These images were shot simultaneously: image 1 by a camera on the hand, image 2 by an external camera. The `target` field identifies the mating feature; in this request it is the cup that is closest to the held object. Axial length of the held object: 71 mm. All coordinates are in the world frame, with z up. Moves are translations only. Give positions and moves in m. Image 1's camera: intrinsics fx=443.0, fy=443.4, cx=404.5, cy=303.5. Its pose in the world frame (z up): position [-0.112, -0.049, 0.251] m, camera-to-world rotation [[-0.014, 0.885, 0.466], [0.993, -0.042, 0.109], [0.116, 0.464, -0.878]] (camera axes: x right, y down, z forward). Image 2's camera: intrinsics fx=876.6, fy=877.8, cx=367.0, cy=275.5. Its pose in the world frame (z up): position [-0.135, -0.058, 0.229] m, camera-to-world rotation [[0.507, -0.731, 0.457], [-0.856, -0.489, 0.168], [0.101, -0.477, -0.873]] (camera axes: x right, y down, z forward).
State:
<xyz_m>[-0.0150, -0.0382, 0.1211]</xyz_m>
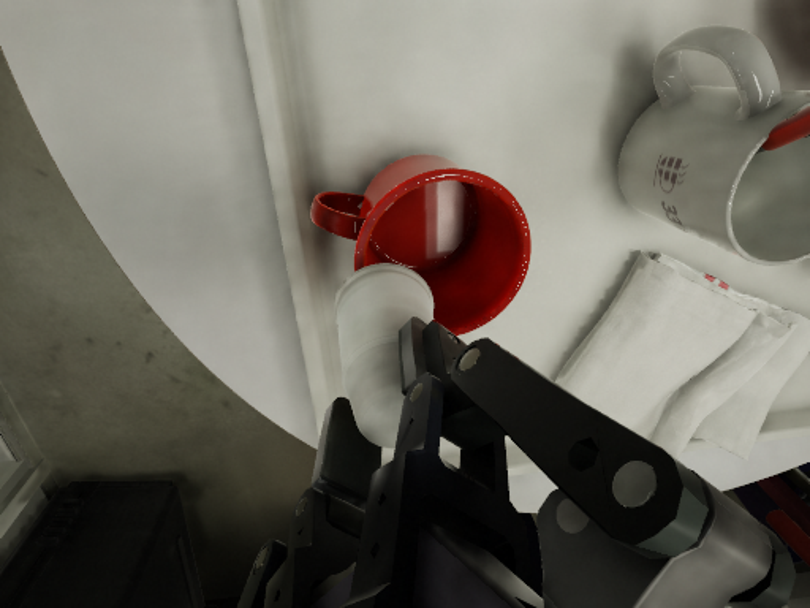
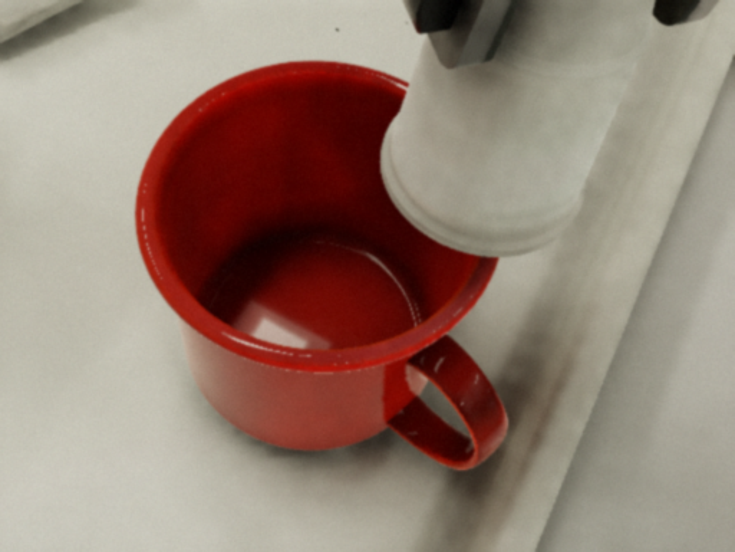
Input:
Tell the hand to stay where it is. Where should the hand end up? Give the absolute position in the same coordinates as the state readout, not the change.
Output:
[-0.0150, -0.0382, 0.1211]
